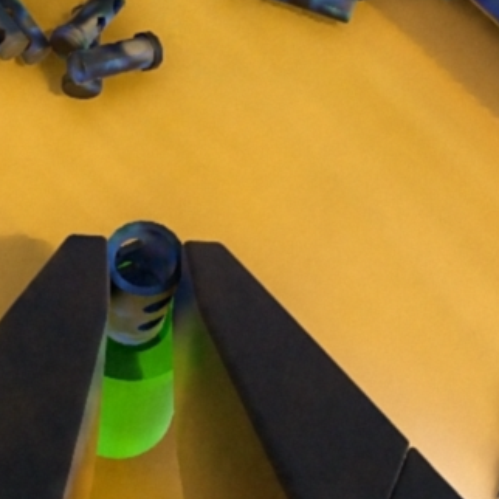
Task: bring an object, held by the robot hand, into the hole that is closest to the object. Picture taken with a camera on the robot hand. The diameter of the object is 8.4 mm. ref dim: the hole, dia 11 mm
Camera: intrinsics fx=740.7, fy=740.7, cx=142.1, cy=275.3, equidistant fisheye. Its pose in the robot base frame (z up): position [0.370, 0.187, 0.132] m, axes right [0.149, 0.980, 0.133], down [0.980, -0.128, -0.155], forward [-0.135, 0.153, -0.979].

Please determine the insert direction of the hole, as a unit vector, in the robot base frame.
[0.37, -0.01, -0.93]
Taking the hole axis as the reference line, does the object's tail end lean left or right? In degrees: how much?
1.9° right
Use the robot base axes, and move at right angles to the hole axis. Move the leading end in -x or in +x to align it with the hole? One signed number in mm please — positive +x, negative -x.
-1.7
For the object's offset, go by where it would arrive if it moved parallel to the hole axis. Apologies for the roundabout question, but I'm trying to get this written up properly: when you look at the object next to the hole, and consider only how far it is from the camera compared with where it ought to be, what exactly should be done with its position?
Move it farther from the camera
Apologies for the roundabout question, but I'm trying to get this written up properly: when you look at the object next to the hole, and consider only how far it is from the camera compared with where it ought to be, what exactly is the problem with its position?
It's too close to the camera
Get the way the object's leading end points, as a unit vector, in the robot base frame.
[0.22, 0.00, -0.98]
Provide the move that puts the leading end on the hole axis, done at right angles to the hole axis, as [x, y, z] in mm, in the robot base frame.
[-1.7, 0.5, -0.7]
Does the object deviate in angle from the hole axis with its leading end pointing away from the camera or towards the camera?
away
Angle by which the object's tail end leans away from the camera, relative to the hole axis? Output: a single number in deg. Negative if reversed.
-9.0
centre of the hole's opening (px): [129, 314]
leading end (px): [130, 313]
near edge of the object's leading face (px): [126, 345]
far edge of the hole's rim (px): [135, 278]
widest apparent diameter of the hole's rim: 85 px
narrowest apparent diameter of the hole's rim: 74 px
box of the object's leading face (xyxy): [97, 281, 164, 345]
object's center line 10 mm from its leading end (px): [138, 285]
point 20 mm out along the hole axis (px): [142, 228]
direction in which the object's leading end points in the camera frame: [-0.09, 0.36, 0.93]
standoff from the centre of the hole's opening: 3.8 mm
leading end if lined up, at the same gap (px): [131, 300]
